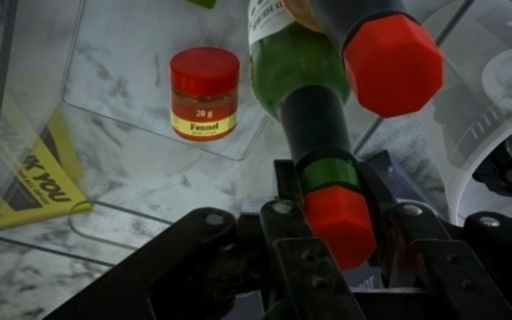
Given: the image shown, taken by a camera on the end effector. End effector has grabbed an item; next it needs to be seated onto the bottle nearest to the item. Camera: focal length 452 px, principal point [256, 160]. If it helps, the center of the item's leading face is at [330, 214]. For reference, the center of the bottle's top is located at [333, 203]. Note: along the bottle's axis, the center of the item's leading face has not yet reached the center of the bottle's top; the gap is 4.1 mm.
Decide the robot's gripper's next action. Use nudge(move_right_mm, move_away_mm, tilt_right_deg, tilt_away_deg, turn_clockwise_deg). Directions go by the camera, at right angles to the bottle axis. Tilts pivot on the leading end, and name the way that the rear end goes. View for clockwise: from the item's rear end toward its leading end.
nudge(1.5, -0.5, 0, 3, 0)
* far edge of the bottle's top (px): [337, 223]
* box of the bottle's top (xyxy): [302, 181, 363, 224]
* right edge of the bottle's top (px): [363, 197]
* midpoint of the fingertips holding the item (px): [318, 185]
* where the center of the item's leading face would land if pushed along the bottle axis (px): [328, 205]
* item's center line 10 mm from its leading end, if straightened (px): [336, 238]
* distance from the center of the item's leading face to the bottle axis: 2 mm
